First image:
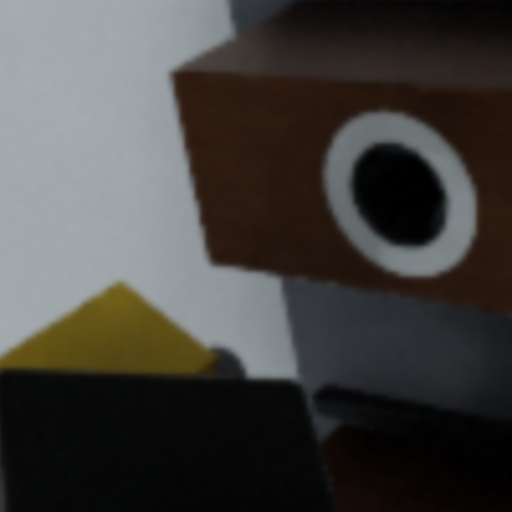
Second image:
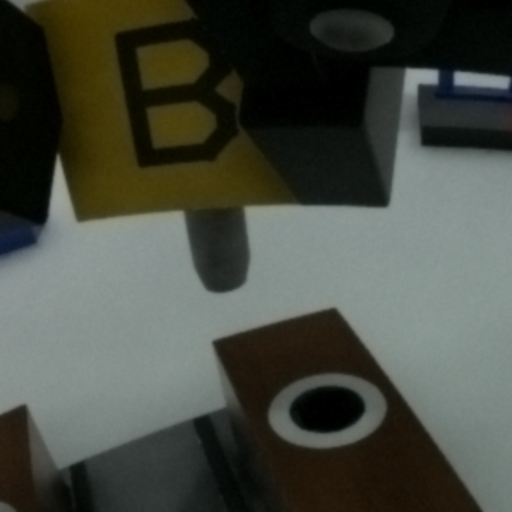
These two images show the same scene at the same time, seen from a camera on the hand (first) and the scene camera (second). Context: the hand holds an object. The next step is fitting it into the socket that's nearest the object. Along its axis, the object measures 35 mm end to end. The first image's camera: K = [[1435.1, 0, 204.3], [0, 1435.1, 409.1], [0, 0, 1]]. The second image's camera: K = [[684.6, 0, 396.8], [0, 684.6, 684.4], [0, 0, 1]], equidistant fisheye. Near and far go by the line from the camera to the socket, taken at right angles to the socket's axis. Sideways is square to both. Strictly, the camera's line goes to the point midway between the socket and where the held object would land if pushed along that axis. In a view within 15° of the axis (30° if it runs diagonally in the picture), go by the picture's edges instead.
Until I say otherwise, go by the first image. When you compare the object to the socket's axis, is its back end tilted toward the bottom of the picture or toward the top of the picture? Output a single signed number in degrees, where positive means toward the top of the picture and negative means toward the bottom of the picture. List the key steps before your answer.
Leading end at (227, 370)
10 mm back along its center line: (142, 432)
If it were straight, that would be at (144, 435)
The difference has a component of 2.6 px toward the top of the picture
At about 13.69 px/mm, that's 2.6 / 13.69 = 0.2 mm
Its back end leans asin(0.2 / 10) = 1° that way, so its leading end points toward the bottom of the picture
Answer: 1

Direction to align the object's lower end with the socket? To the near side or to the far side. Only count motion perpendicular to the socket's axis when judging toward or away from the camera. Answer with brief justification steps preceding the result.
The first image: leading end at (227, 370), socket at (398, 196)
The second image: leading end at (225, 284), socket at (327, 408)
Let g be the gap along the axis, d the offset away from the first image's camera, and s the offset downward in the first image
s ≈ 2.7 mm
In the first image it looks 18.3 mm out along the axis: 0.65 g + 0.76 d - 0.01 s = 18.3
In the second image it looks -9.6 mm across the axis (right is positive): -0.8 d - 0.6 s = -9.6
Solving: g = 16.5 mm, d = 10.0 mm
Answer: Near side
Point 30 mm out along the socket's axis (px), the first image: (155, 377)
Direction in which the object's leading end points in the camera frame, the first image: [0.63, -0.47, 0.62]
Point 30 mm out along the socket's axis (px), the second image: (307, 171)
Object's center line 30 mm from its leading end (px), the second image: (187, 14)
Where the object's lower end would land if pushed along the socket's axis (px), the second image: (247, 398)
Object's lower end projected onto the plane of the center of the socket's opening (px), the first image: (346, 277)
